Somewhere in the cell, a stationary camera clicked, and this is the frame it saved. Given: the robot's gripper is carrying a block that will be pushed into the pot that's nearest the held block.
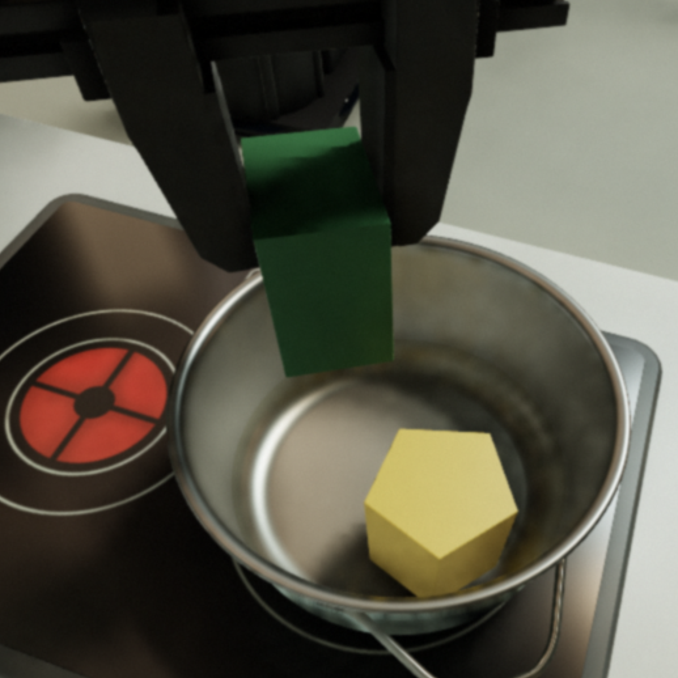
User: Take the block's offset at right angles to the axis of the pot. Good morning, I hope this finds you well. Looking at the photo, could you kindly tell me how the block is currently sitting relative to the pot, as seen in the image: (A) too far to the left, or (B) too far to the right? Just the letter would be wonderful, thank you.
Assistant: A
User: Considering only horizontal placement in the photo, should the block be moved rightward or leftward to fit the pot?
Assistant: It should be moved rightward.
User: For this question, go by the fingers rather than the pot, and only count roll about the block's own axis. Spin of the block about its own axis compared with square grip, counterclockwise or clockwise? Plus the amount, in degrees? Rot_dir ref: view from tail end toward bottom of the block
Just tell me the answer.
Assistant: Clockwise, 2 degrees
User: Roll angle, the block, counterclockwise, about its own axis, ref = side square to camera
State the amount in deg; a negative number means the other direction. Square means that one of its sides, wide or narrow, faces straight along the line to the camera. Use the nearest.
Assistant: 3
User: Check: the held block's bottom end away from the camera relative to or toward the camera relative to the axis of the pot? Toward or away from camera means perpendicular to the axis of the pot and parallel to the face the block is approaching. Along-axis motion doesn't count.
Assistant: Away
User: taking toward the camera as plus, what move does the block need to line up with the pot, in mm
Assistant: +15.3 mm
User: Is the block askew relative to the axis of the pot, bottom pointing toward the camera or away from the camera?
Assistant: Toward
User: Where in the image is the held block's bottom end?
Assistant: (328, 316)
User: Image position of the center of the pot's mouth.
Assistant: (400, 389)
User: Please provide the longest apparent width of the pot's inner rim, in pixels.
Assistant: 440 px
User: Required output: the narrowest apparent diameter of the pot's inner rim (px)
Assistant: 357 px
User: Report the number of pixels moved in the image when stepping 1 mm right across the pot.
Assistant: 3.8
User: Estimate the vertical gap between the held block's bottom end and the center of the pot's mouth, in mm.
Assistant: 11.9 mm
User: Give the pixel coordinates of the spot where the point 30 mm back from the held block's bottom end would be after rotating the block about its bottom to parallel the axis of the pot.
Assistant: (315, 214)
